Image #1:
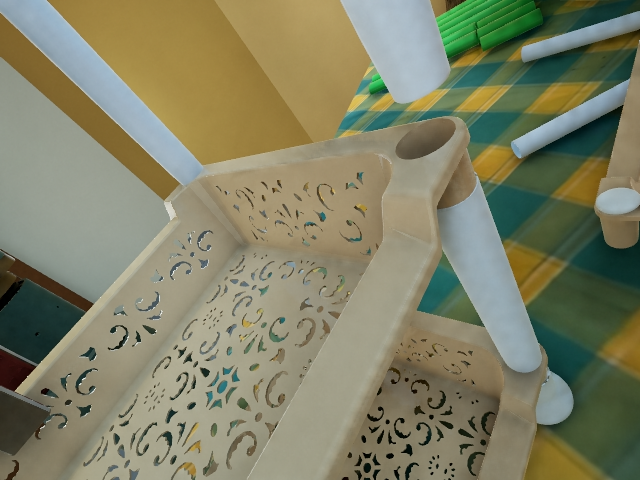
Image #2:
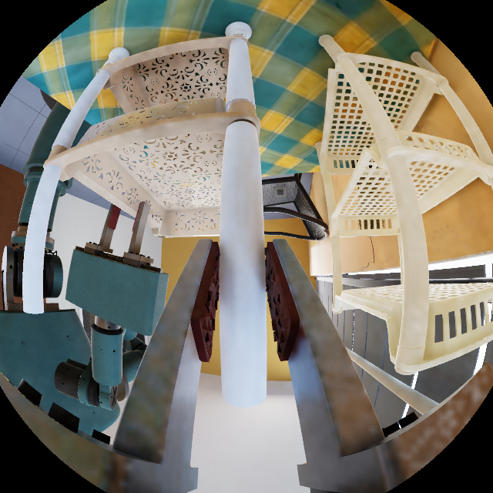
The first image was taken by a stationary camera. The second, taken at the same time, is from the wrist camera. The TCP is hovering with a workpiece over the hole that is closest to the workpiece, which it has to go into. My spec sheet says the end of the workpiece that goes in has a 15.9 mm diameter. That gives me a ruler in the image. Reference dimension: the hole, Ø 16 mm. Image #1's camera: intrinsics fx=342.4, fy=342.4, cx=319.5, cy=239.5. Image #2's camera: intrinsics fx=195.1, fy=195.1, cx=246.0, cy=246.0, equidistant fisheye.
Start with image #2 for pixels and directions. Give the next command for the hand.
Shift the workpiece 8.8 mm away from the camera. Then guide it straight in.
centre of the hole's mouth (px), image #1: (424, 139)
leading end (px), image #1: (421, 85)
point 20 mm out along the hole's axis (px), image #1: (392, 70)
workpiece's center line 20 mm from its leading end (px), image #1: (388, 7)
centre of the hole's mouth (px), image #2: (242, 128)
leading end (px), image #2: (241, 131)
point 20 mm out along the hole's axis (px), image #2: (242, 156)
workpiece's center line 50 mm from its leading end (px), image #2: (241, 226)
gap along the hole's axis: 10.2 mm
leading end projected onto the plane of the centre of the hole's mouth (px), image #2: (241, 117)
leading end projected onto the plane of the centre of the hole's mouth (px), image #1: (435, 118)
